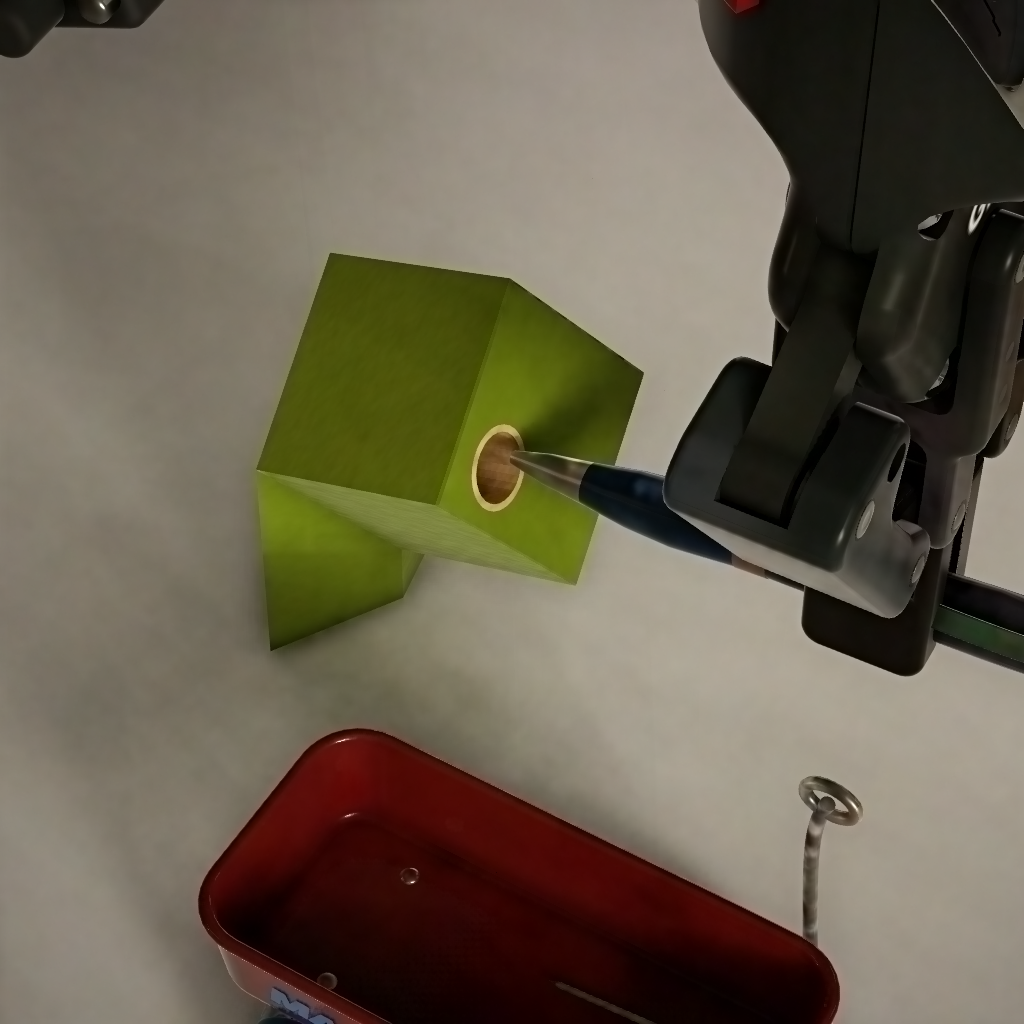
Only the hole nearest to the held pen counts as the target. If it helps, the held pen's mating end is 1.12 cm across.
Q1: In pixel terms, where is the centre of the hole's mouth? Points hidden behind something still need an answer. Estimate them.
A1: (498, 468)
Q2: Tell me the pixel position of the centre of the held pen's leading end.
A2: (513, 456)
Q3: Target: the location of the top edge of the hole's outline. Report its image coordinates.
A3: (505, 431)
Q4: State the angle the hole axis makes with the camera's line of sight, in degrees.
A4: 54°
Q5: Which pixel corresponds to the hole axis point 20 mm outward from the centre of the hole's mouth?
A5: (591, 485)
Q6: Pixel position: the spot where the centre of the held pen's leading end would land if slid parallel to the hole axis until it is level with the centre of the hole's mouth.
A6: (504, 455)
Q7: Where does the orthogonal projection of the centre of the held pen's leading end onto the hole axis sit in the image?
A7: (507, 469)
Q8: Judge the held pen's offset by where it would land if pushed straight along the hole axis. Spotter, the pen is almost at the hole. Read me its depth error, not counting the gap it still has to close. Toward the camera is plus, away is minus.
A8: -1.0 mm
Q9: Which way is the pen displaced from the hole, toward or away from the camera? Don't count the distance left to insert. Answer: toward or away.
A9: away
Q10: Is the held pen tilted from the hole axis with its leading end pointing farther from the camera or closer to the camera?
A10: closer
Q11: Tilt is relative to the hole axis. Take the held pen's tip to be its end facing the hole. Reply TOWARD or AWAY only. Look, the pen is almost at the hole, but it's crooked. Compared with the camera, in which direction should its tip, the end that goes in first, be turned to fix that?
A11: AWAY
